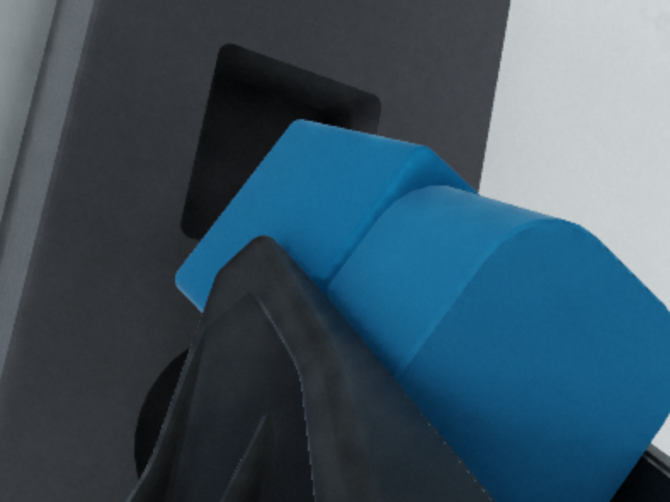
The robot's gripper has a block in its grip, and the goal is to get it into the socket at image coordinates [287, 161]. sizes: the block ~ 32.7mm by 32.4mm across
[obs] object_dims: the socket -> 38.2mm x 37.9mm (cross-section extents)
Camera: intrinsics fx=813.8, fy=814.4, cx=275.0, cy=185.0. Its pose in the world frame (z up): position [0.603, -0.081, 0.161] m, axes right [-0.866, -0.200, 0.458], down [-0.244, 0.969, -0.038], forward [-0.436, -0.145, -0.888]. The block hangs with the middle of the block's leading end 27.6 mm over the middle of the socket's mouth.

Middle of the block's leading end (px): (309, 256)
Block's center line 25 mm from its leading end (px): (382, 299)
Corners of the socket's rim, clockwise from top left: (221, 39), (383, 98), (349, 275), (177, 234)
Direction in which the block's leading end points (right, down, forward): [-0.34, -0.14, 0.93]
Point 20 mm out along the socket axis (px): (341, 154)
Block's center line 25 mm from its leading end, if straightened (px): (403, 264)
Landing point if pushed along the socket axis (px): (237, 251)
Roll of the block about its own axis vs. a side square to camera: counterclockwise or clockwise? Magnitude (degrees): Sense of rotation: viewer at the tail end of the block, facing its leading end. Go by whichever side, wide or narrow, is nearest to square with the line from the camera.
8° clockwise
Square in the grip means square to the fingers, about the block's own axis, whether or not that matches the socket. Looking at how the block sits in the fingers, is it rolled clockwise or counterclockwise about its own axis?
Clockwise
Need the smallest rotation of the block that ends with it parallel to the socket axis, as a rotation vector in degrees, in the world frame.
[12, -4, 0]
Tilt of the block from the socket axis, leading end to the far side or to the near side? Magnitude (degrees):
7° to the far side
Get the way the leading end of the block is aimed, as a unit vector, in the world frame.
[-0.08, -0.20, -0.98]
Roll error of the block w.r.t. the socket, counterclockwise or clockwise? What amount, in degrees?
23° clockwise
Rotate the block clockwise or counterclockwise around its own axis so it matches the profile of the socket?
Counterclockwise
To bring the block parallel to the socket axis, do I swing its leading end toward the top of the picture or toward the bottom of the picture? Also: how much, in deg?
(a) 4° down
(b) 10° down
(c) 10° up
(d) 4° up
b
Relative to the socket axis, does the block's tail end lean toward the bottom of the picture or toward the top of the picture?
Down
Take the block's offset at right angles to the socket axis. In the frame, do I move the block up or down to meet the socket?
up
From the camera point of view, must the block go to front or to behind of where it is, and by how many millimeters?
To behind, 12 mm
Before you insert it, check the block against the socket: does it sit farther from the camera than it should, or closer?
Closer
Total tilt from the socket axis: 12°
